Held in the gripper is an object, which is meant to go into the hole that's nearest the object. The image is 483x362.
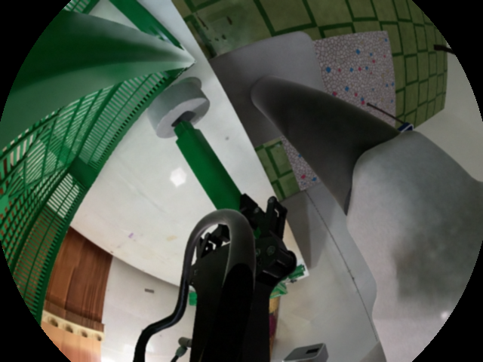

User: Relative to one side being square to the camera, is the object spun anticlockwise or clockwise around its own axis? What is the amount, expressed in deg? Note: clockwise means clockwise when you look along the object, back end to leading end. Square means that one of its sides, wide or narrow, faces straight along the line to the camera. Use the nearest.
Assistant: anticlockwise, 29°
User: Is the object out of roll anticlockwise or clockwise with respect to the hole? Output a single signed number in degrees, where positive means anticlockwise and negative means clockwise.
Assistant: 3
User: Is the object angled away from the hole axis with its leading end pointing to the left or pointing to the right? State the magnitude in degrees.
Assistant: right, 2°
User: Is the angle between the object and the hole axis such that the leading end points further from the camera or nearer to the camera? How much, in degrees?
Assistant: further, 5°
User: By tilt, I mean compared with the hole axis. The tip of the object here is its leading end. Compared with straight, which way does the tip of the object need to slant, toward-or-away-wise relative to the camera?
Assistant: Toward the camera
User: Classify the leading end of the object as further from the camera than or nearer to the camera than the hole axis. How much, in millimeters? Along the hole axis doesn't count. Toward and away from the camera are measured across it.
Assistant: Can't tell exactly from this view: somewhere between 3.0 mm nearer and 8.0 mm further. A closer look or another angle would help.
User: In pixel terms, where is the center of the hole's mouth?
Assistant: (184, 119)
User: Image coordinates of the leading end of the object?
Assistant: (181, 125)
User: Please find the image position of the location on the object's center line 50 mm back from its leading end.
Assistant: (205, 165)
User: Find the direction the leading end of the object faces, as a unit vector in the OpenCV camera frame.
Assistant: [-0.55, -0.84, 0.03]
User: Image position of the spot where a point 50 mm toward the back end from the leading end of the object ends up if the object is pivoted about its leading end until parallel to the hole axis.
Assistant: (207, 165)
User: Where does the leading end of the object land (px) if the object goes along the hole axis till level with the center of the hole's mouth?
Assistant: (180, 124)
